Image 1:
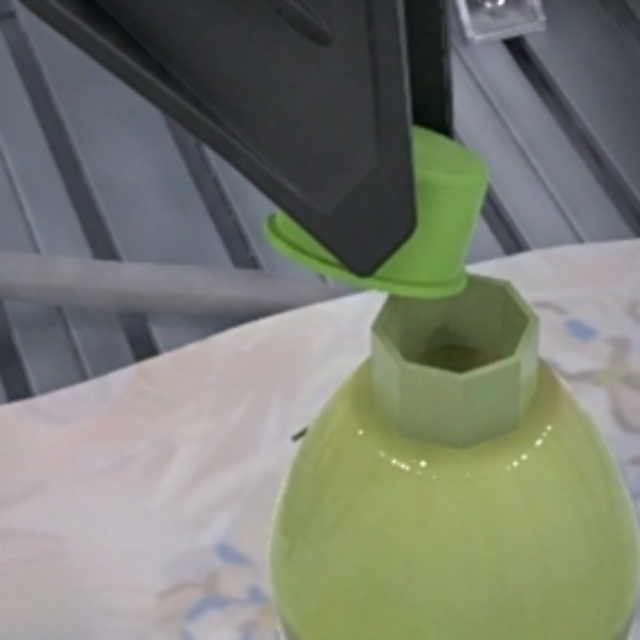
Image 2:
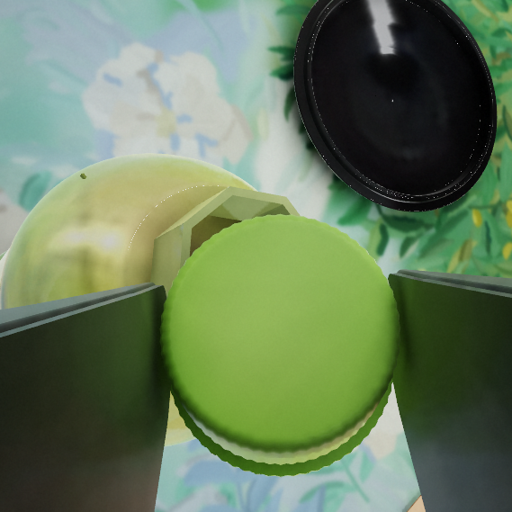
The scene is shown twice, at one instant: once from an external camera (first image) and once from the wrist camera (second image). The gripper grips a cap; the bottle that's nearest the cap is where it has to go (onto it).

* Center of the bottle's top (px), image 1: (455, 323)
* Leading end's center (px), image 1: (364, 256)
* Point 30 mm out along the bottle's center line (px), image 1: (456, 175)
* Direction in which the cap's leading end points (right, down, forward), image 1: [-0.24, 0.90, 0.37]
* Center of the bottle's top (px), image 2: (254, 265)
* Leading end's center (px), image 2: (281, 358)
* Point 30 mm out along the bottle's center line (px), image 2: (354, 233)
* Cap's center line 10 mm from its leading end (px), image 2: (280, 343)
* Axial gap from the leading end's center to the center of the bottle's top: 10.5 mm
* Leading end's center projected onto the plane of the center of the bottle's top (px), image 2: (251, 359)
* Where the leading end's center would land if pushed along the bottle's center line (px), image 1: (365, 306)
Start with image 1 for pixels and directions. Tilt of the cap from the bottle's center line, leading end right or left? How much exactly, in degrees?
Left, 16 degrees
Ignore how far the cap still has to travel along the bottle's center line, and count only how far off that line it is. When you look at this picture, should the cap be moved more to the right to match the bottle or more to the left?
right
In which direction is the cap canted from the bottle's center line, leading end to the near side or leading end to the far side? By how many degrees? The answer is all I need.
Near side, 24 degrees
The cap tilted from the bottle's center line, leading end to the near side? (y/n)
Yes
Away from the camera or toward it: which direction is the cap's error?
Away from the camera.
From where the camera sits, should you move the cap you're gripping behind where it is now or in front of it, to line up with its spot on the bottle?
In front
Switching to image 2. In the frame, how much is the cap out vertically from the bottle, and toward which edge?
14.6 mm, toward the bottom edge
